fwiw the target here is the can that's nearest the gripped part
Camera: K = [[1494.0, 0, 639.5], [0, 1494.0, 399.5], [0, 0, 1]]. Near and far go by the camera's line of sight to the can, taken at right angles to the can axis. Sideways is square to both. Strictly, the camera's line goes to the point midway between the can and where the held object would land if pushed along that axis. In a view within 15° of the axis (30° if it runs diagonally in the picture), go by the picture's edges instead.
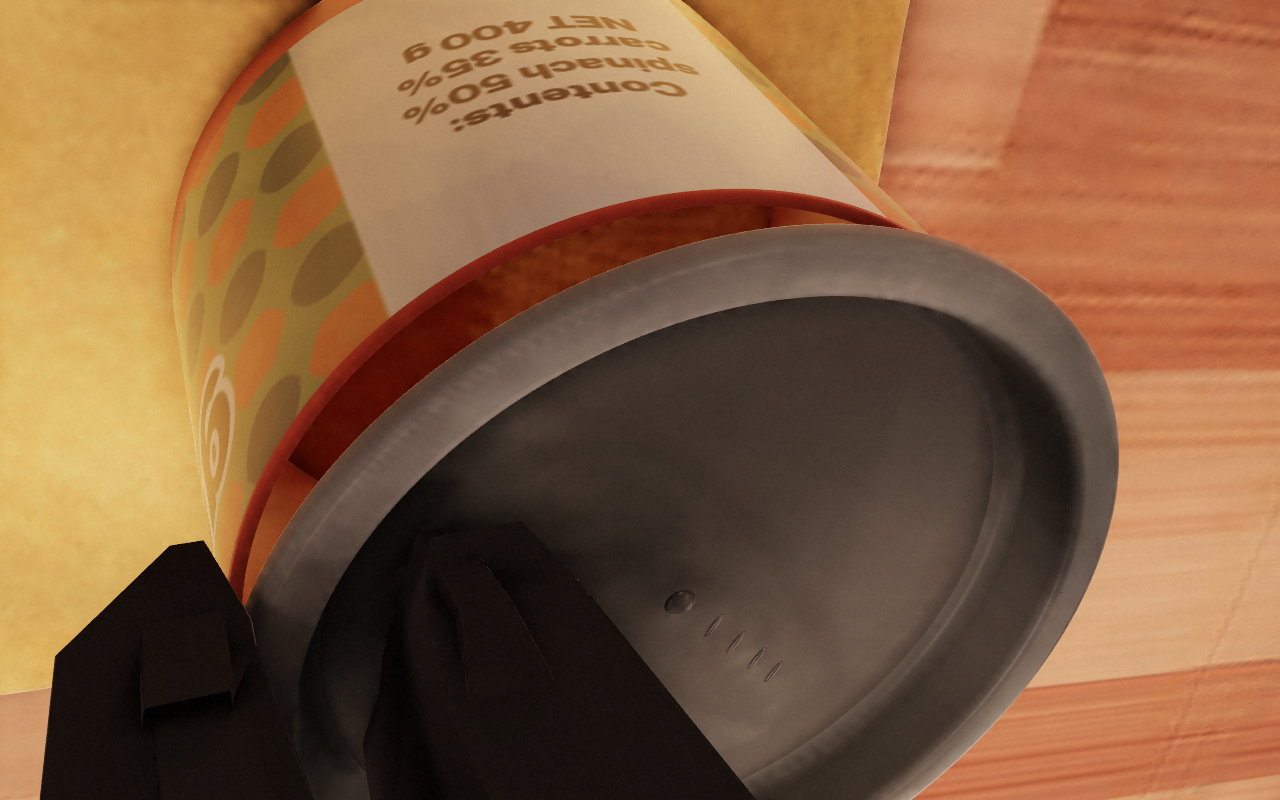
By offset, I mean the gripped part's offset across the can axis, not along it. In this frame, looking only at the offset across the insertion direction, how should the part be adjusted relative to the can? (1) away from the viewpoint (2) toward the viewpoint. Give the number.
1
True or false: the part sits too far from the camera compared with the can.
False
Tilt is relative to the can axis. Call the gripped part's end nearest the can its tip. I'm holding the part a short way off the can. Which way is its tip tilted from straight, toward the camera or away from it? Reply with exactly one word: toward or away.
toward
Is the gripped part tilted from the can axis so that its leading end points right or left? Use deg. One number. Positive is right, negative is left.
-1.3
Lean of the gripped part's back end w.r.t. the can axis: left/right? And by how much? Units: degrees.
1.3 degrees right
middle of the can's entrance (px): (660, 575)
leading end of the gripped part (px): (676, 586)
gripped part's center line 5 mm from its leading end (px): (703, 633)
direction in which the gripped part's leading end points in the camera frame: [-0.37, -0.58, 0.72]
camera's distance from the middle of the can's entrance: 11.3 cm
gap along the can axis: 3.2 mm
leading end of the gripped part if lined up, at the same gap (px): (675, 603)
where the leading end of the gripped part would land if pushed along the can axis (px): (662, 558)
